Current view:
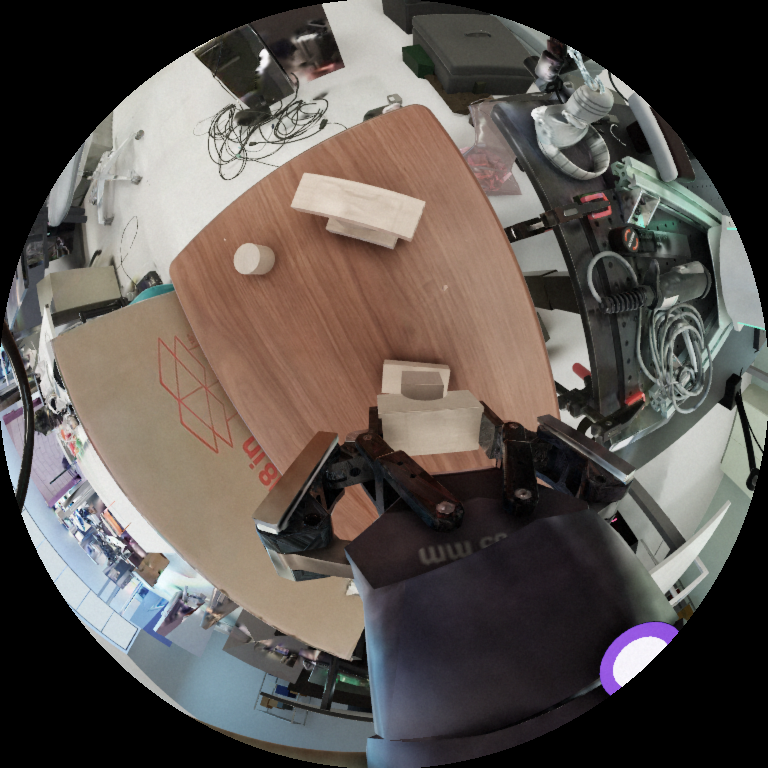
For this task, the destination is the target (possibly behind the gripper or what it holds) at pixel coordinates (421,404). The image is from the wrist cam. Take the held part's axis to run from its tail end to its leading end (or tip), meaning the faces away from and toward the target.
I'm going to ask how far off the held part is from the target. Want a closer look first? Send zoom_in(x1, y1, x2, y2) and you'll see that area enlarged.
zoom_in(320, 320, 490, 490)
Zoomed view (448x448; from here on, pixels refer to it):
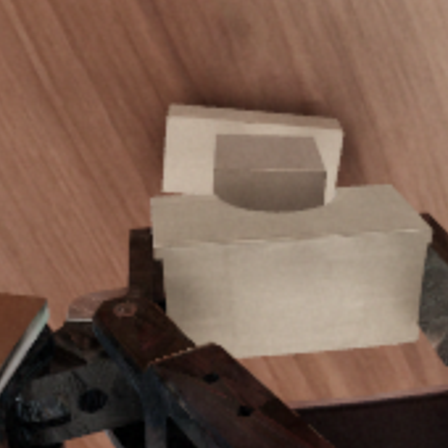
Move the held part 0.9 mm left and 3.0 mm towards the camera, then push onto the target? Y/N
No. Swing the held part's tail end 7 deg left, pivoting on its leading end. Then make that move, and slide it straight on.
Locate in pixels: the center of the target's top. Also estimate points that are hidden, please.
(267, 223)
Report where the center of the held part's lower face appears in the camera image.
(273, 243)
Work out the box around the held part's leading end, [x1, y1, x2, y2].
[150, 183, 391, 300]
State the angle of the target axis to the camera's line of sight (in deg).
25 deg
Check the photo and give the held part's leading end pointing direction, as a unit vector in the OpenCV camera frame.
[-0.04, -0.31, 0.95]
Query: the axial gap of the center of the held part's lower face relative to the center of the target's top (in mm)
5.8 mm
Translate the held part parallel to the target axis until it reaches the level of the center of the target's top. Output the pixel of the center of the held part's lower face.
(272, 233)
